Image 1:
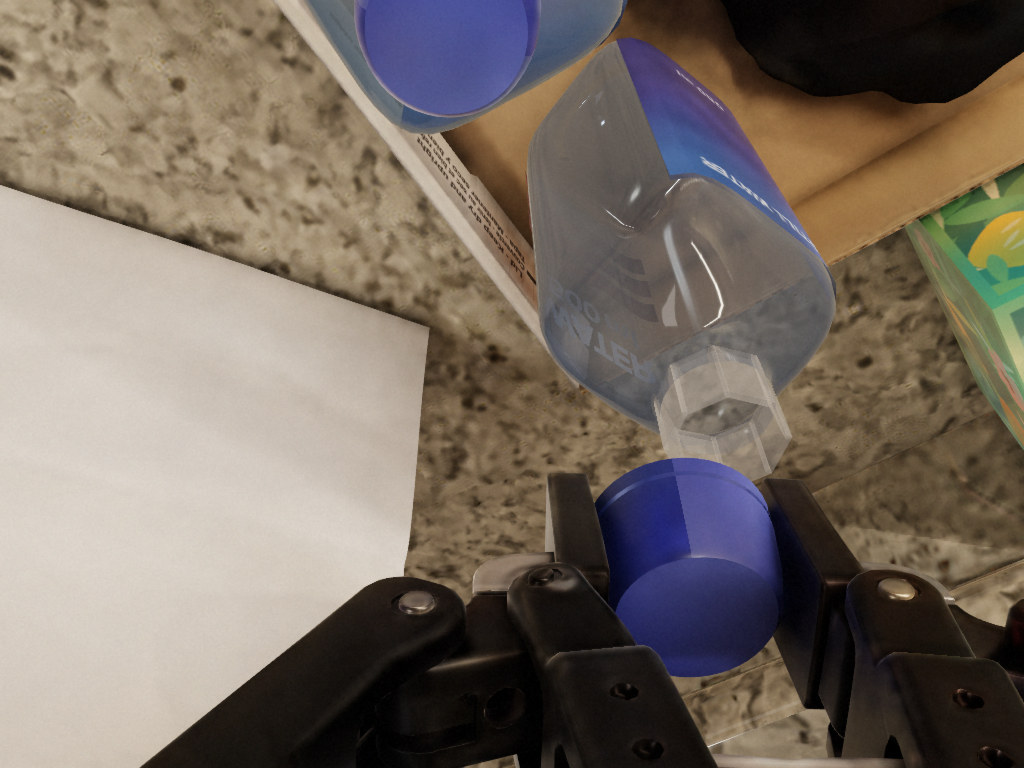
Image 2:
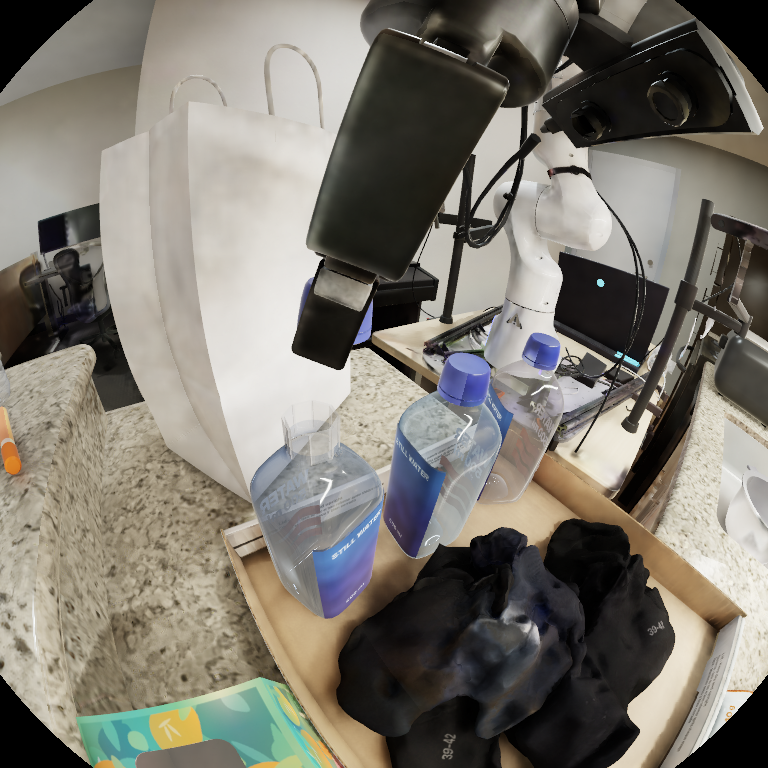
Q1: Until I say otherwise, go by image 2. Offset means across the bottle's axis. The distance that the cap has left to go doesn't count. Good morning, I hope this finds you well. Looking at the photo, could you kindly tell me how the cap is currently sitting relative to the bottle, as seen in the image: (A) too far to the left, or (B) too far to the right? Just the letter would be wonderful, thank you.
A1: B
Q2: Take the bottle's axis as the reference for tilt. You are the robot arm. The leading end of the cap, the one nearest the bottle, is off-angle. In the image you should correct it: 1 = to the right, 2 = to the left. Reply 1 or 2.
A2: 1
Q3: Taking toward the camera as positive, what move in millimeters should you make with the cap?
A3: 14.7 mm
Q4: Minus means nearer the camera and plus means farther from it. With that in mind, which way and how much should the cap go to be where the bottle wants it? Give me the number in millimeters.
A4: -14.7 mm
